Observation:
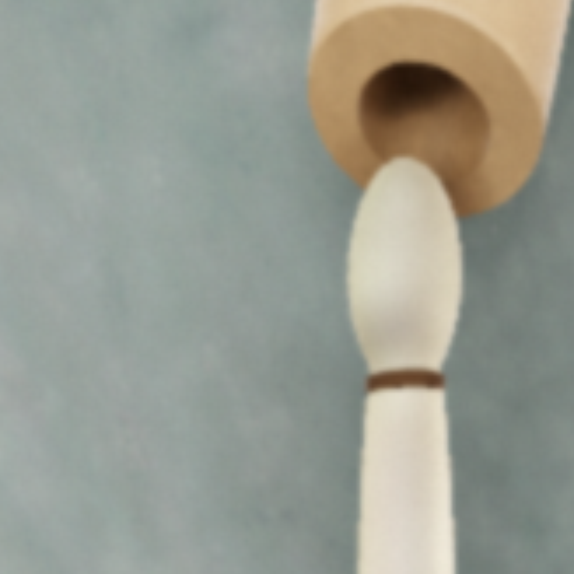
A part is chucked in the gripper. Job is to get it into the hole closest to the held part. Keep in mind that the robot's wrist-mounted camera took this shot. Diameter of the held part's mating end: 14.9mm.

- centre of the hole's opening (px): (424, 127)
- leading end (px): (403, 160)
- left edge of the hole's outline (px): (357, 106)
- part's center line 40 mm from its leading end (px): (406, 528)
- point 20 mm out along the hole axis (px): (392, 319)
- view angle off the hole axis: 56°
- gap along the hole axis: 1.6 mm
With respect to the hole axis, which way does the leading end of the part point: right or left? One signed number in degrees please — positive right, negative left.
-13
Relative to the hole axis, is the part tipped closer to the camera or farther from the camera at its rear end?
farther
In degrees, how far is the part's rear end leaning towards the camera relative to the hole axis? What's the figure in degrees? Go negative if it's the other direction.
-16
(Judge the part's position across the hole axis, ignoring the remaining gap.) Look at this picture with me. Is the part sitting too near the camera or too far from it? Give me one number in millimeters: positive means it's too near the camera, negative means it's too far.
-3.1 mm
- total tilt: 21°
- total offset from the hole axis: 3.6 mm
